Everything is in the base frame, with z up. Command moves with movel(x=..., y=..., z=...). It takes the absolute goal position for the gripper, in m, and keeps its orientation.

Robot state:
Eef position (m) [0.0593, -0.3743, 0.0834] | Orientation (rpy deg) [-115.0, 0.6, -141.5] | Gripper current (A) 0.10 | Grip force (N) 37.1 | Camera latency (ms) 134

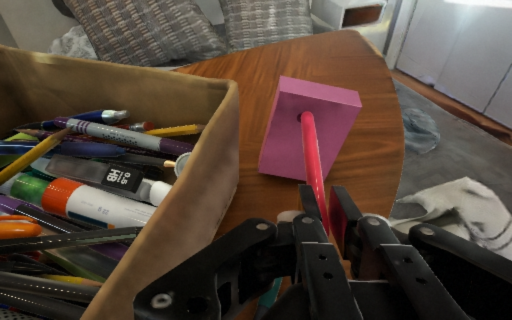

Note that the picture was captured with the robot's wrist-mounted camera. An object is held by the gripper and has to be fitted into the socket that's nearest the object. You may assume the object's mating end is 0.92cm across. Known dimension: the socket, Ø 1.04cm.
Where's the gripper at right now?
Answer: [0.0593, -0.3743, 0.0834]
